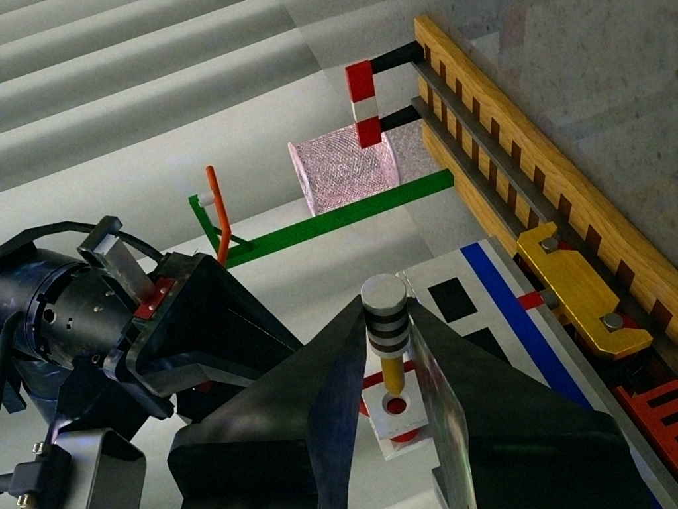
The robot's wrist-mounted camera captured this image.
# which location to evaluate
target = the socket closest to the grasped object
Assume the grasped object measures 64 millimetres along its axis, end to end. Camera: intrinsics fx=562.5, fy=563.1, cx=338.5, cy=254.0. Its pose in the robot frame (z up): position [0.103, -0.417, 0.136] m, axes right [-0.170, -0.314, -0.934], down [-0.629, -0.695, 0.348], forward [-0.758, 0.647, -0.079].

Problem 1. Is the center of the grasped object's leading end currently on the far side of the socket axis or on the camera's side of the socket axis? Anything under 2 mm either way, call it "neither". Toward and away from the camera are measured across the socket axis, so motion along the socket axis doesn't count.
camera's side

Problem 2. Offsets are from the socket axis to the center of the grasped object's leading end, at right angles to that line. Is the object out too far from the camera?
No

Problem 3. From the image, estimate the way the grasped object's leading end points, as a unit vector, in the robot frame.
[-1.00, -0.05, 0.06]

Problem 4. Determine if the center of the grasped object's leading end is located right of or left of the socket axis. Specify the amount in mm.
0.6 mm right

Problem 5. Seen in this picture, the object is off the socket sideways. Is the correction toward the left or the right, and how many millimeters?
Toward the left, 0.6 mm

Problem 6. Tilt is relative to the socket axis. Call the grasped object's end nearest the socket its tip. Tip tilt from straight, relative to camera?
3° toward the camera.

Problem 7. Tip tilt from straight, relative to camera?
3° toward the camera.
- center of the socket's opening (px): (395, 402)
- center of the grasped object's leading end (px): (395, 393)
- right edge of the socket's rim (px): (408, 401)
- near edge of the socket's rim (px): (397, 414)
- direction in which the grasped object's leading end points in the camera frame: [0.13, 0.68, 0.72]
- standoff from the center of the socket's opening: 13.8 mm
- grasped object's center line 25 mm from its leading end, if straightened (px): (390, 361)
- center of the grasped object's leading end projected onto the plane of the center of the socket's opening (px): (398, 408)
